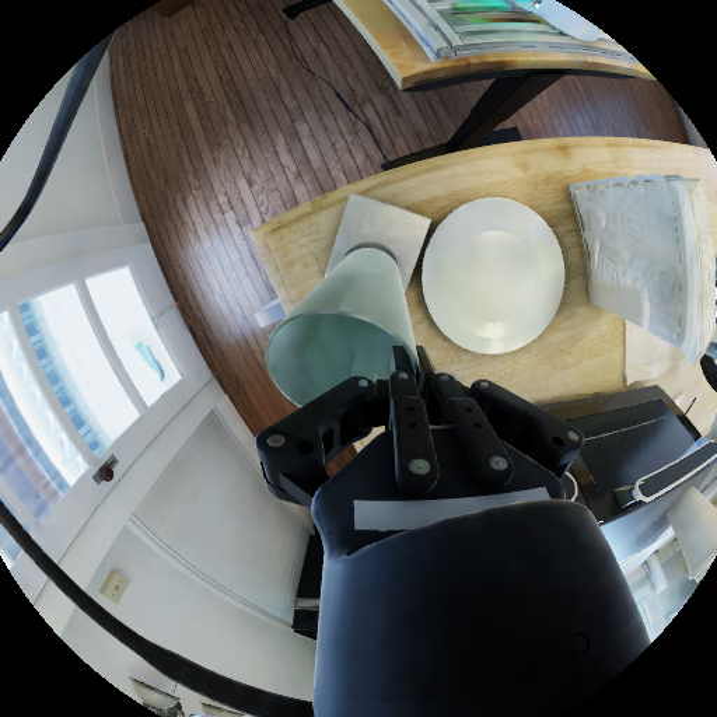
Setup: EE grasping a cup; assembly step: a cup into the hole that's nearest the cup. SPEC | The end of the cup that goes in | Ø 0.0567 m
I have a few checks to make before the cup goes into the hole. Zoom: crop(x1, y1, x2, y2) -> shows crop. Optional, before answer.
crop(250, 180, 470, 400)
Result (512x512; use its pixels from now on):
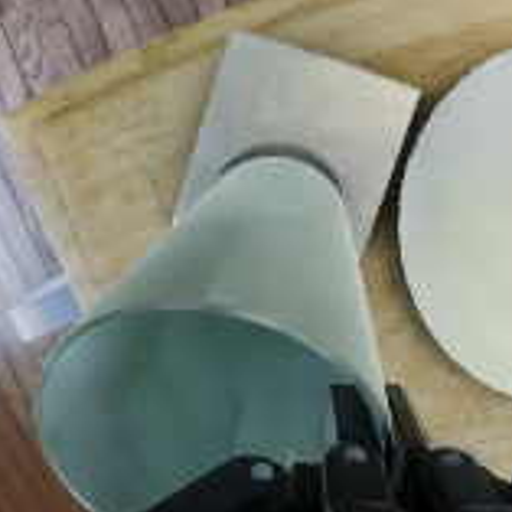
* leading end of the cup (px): [277, 221]
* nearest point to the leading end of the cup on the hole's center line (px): [275, 217]
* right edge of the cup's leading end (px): [347, 226]
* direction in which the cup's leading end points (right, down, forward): [0.16, -0.67, 0.73]
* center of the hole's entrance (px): [277, 211]
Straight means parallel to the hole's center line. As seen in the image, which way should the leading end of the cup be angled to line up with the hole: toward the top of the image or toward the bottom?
bottom
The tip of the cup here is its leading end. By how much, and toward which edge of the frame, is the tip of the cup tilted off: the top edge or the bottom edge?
18° toward the top edge
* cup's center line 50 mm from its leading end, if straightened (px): [271, 242]
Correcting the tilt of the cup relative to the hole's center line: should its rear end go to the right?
yes
